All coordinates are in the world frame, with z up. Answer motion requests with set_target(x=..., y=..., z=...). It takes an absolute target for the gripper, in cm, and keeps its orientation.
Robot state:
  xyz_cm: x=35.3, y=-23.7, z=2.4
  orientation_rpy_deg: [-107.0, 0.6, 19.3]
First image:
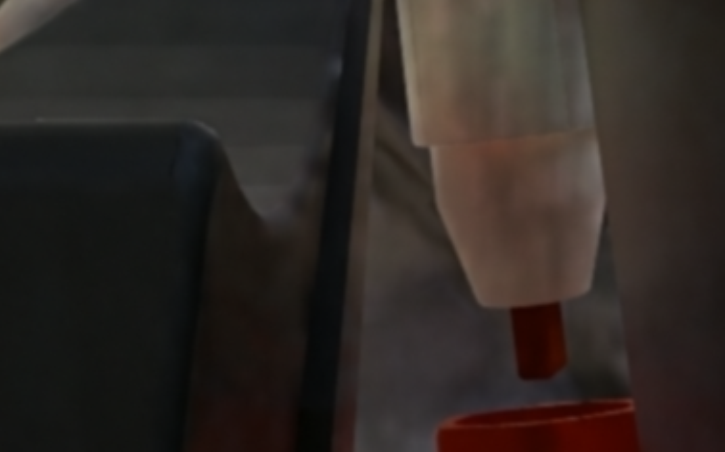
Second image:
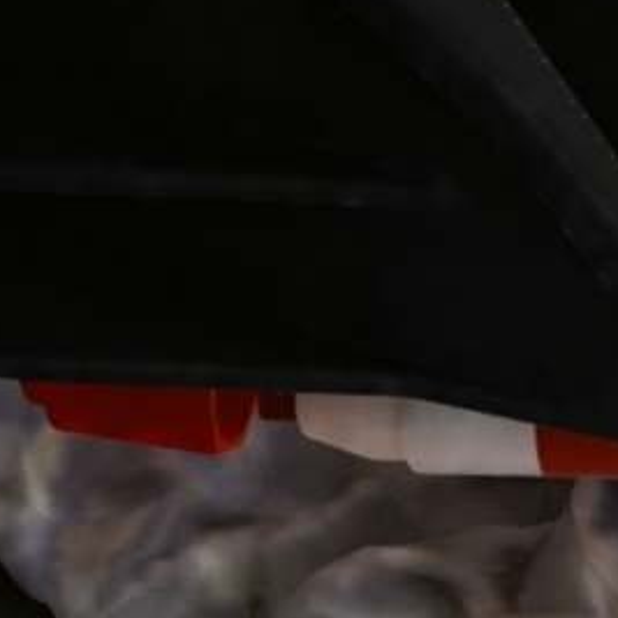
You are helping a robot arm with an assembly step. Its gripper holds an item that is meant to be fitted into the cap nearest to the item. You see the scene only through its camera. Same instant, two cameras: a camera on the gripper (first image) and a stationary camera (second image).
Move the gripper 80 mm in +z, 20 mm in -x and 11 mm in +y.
set_target(x=33.3, y=-22.6, z=10.4)
